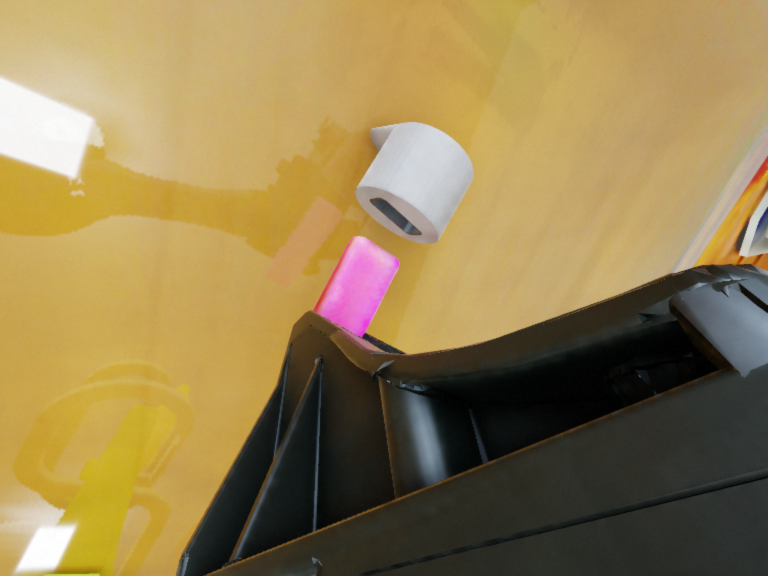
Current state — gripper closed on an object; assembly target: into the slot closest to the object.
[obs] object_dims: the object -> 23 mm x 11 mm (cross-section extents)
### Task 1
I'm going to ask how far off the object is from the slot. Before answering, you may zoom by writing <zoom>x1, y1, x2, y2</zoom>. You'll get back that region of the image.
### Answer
<zoom>260, 120, 500, 360</zoom>
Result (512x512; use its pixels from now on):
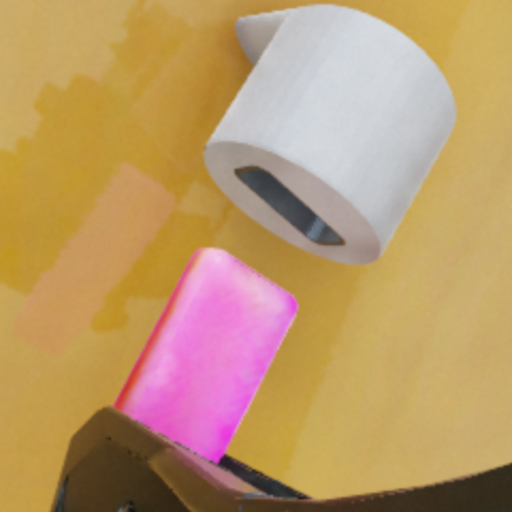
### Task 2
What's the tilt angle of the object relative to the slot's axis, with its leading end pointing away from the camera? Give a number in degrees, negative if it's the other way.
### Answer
-4
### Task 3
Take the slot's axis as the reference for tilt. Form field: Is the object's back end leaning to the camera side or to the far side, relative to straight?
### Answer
The back end leans 4° to the far side.
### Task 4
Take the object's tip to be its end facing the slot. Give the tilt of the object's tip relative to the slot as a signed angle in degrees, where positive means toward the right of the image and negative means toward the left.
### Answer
-3°
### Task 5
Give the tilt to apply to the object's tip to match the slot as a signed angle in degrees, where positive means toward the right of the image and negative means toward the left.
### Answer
+3°
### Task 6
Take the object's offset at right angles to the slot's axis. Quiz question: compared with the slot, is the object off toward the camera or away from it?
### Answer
Toward it
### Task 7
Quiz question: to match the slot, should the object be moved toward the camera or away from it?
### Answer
Away from it
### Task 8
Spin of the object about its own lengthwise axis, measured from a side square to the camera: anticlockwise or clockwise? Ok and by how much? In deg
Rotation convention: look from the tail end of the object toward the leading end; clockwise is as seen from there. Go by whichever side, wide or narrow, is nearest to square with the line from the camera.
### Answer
Clockwise, 28 deg
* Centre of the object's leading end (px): [252, 272]
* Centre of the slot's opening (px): [290, 208]
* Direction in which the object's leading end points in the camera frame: [0.46, -0.89, 0.06]
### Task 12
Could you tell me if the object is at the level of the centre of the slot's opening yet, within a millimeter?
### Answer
No
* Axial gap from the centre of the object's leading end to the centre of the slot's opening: 16.4 mm
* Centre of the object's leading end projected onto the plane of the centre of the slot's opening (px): [293, 203]
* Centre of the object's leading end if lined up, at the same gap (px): [250, 275]
